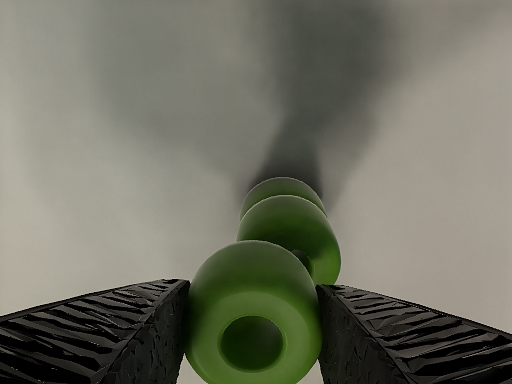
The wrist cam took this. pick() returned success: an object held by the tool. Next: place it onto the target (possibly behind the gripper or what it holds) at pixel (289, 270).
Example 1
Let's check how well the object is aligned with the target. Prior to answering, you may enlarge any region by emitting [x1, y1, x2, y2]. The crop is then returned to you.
[90, 104, 370, 384]
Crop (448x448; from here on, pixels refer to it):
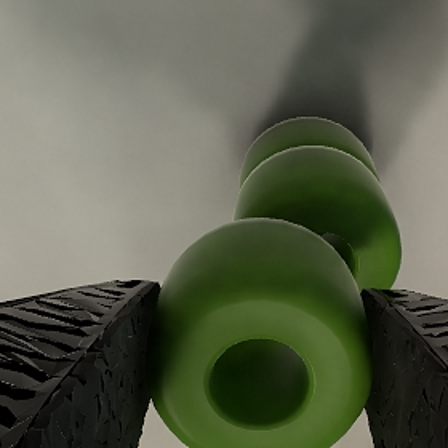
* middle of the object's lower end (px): [259, 299]
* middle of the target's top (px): [319, 266]
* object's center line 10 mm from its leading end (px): [259, 339]
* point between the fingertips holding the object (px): [259, 314]
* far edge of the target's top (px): [325, 333]
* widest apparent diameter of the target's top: 163 px
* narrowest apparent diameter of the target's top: 138 px
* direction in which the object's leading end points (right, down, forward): [-0.01, -0.30, 0.95]
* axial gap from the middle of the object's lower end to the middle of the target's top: 11.1 mm
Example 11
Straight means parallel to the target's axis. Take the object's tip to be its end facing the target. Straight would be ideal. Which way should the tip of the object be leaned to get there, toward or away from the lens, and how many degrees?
Toward the lens, 5°
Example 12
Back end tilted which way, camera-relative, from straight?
Toward the camera.
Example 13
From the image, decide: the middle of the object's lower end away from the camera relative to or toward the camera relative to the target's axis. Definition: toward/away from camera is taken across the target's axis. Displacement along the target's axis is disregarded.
toward
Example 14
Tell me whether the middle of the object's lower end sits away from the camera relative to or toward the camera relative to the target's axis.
toward
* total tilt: 5°
